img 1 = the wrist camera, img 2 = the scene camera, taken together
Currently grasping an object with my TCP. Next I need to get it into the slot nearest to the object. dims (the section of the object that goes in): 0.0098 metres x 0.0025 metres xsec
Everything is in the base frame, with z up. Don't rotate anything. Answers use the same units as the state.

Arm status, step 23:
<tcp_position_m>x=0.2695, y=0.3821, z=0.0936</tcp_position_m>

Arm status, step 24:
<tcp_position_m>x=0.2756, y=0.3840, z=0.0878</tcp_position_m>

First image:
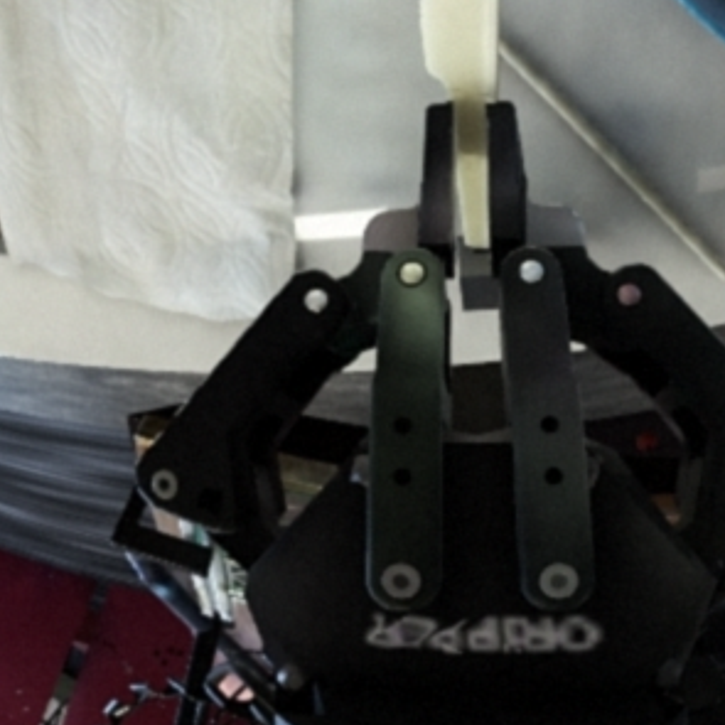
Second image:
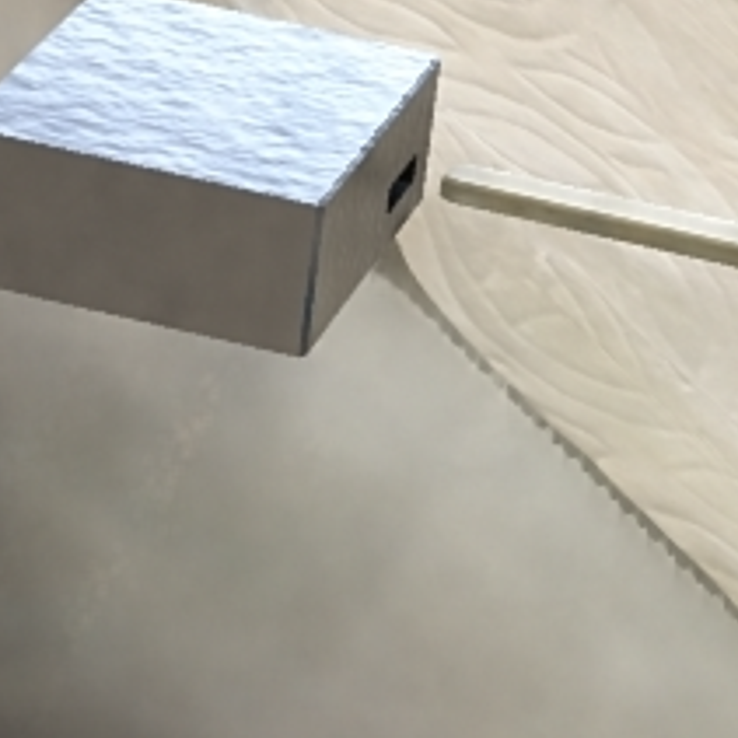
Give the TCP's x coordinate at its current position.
0.2756 m
